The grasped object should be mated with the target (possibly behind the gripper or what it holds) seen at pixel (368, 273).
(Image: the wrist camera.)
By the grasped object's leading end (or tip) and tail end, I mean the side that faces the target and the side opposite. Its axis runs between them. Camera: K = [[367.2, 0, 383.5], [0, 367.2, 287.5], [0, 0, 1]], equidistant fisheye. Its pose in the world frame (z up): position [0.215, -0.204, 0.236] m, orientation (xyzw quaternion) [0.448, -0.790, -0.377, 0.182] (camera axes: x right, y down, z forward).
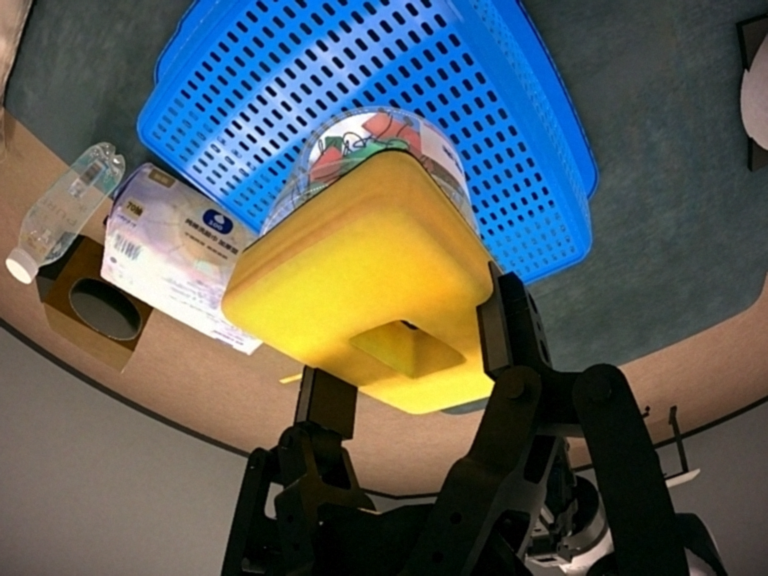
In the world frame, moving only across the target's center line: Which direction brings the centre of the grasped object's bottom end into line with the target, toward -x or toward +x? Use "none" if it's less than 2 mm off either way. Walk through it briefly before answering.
Move to the right ≈ -16.3 mm, along [-0.56, -0.83, 0.00]
Move away from the viewer ≈ 9.8 mm, along [-0.83, 0.56, 0.00]
x: -16.3 × -0.56 + 9.8 × -0.83 = 1.0 mm
Answer: none
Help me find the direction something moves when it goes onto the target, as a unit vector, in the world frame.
[0.00, 0.00, -1.00]
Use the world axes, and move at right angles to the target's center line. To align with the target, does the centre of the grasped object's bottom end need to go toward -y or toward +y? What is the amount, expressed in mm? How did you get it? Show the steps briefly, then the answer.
Move to the right ≈ -16.3 mm, along [-0.56, -0.83, 0.00]
Move away from the viewer ≈ 9.8 mm, along [-0.83, 0.56, 0.00]
y: -16.3 × -0.83 + 9.8 × 0.56 = 19.0 mm
Answer: +y, 19.0 mm
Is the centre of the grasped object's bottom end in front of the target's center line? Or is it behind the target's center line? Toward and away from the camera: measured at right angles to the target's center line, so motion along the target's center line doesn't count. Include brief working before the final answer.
Leading end at [408, 296], target at [368, 273]
Gap along the axis ≈ 19.4 mm
Pushed straight on, it lands at [408, 259]
Its miss has a component of 16.2 px toward the viewer
Scale that way ≈ 1.66 px/mm
Offset = 16.2 / 1.66 = 9.8 mm
Answer: in front
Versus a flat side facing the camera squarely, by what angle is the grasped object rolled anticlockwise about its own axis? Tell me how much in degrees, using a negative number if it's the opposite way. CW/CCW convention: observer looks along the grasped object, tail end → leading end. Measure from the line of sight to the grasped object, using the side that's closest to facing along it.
33
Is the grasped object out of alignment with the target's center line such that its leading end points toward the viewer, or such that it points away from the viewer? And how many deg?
toward, 2°
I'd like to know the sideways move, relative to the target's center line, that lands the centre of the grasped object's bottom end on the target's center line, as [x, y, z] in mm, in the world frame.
[1.0, 18.9, 0.0]
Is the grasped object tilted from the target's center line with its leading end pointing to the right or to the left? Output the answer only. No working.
left
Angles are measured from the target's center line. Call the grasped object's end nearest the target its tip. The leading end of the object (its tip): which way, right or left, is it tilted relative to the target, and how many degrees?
Left, 2°
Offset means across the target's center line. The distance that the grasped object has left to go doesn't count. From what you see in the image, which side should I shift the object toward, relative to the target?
The left
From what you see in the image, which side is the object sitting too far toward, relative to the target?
The right
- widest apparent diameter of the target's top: 229 px
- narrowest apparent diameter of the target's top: 160 px
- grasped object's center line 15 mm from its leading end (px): [409, 330]
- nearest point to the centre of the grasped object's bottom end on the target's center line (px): [365, 309]
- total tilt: 3°
